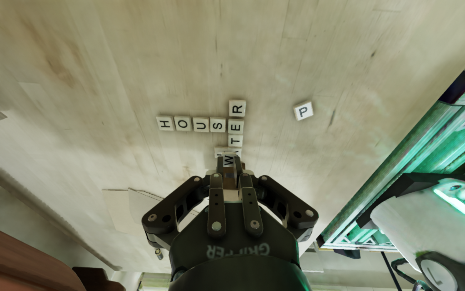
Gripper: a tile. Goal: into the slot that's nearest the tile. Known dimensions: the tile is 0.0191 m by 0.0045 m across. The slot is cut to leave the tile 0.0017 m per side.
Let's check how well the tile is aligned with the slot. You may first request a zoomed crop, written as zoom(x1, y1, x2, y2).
zoom(170, 110, 270, 210)
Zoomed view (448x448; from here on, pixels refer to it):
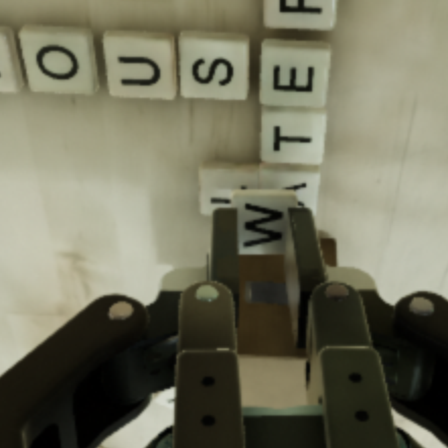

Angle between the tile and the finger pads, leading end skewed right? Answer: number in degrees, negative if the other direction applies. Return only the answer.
0

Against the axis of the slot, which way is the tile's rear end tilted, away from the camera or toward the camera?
away

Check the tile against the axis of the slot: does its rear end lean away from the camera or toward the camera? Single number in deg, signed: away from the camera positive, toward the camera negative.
16

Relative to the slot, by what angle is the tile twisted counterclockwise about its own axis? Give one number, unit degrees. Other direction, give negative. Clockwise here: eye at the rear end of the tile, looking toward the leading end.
5

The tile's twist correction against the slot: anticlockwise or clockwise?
The twist correction is clockwise.

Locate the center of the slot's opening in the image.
(286, 293)

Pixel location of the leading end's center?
(262, 251)

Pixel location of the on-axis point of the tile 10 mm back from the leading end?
(263, 221)

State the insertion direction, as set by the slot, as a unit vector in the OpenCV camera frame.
[-0.04, 0.81, 0.59]

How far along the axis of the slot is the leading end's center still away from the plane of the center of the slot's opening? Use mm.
17.0 mm

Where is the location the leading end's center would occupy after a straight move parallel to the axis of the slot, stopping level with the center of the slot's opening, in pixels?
(260, 291)

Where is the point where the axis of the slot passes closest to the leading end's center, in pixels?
(289, 253)

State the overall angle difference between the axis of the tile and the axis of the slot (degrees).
16
